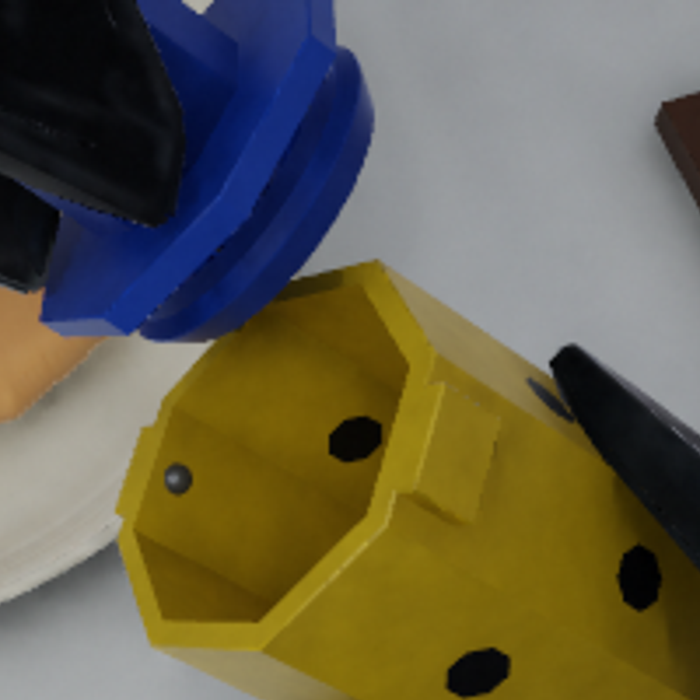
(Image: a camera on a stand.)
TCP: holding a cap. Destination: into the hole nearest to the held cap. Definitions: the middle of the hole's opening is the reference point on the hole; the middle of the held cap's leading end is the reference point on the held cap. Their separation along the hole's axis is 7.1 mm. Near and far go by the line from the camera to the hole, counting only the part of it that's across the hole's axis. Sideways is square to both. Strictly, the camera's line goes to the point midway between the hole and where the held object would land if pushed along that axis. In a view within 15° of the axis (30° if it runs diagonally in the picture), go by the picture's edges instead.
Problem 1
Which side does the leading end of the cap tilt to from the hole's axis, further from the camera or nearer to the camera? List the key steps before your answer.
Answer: If it were straight, the cap would be seen about 60° from end-on
It's seen about 69° from end-on
Its tail end leans 69 - 60 = 9° further from the camera, so its leading end points nearer to the camera
So: Nearer
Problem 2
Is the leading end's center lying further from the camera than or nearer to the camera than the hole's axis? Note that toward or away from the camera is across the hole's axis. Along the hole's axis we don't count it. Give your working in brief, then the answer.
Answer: Leading end at [269, 214], hole at [259, 455]
Gap along the axis ≈ 7.1 mm
Pushed straight in, it lands at [312, 243]
Its miss has a component of 69.5 px further from the camera
Scale that way ≈ 4.83 px/mm
Offset = 69.5 / 4.83 = 14.4 mm
So: Further
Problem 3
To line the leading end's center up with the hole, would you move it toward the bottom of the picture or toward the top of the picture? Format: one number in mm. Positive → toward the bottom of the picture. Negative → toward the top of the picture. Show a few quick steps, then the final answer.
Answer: Leading end at [269, 214], hole at [259, 455]
Gap along the axis ≈ 7.1 mm
Pushed straight in, it lands at [312, 243]
Its miss has a component of 207.4 px toward the top of the picture
Scale that way ≈ 8.91 px/mm
Offset = 207.4 / 8.91 = 23.3 mm
So: 23.3
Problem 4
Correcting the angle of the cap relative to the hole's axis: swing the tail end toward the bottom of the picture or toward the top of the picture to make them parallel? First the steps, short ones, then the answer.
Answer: Leading end at [269, 214]
10 mm back along its center line: [201, 166]
If it were straight, that would be at [204, 171]
The difference has a component of 3.6 px toward the top of the picture
At about 9.13 px/mm, that's 3.6 / 9.13 = 0.4 mm
Its tail end leans asin(0.4 / 10) = 2° that way, so its leading end points toward the bottom of the picture
So: Down
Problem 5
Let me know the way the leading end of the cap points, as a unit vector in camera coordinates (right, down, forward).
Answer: [0.81, 0.49, 0.33]
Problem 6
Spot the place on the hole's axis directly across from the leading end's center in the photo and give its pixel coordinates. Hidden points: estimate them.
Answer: [213, 428]
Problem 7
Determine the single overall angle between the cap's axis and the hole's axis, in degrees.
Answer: 9
